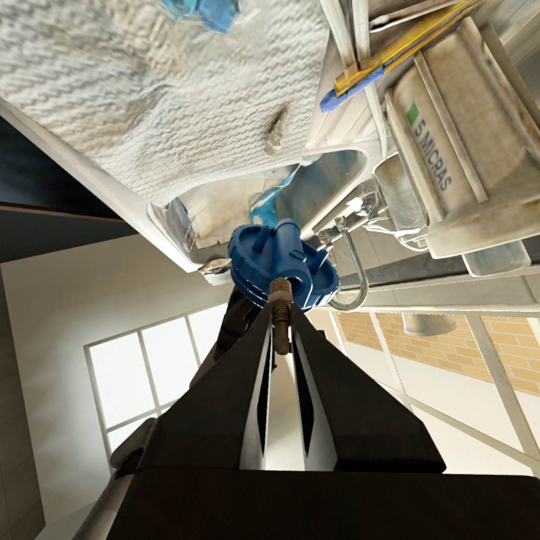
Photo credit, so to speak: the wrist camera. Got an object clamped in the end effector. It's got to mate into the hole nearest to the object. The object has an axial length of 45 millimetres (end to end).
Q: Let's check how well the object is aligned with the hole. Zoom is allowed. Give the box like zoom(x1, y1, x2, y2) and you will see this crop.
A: zoom(210, 230, 340, 360)
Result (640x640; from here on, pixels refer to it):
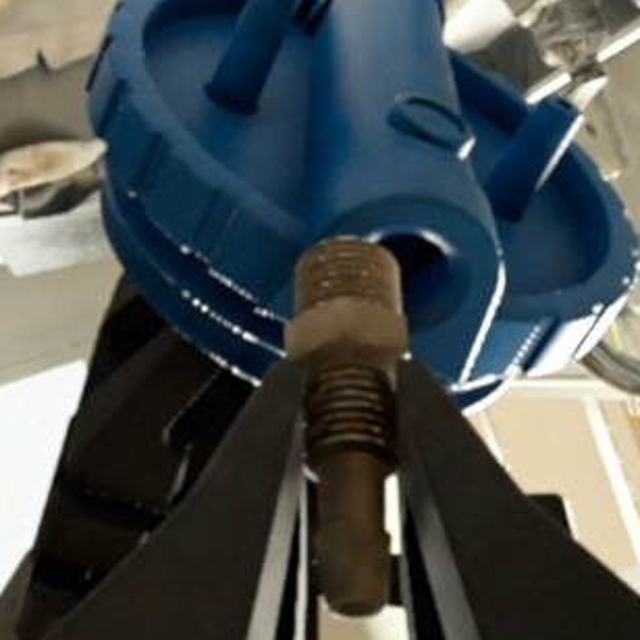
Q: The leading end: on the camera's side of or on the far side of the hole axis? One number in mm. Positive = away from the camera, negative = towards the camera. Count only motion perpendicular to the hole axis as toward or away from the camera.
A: -8.5
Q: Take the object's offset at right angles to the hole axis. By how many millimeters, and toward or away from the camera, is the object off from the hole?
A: 8.5 mm toward the camera.
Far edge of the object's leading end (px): (348,301)
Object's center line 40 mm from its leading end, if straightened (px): (346,514)
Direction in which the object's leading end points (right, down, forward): [0.02, -0.70, 0.71]
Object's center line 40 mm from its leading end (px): (354,565)
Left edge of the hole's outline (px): (342,283)
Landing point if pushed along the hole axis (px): (346,234)
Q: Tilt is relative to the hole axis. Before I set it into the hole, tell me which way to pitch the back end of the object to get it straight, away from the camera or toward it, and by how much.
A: Toward the camera by 13°
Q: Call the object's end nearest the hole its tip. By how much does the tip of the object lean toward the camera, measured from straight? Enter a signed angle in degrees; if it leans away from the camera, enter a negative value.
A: 13°
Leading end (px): (346,269)
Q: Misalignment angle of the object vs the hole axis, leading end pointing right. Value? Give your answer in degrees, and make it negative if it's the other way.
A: 0
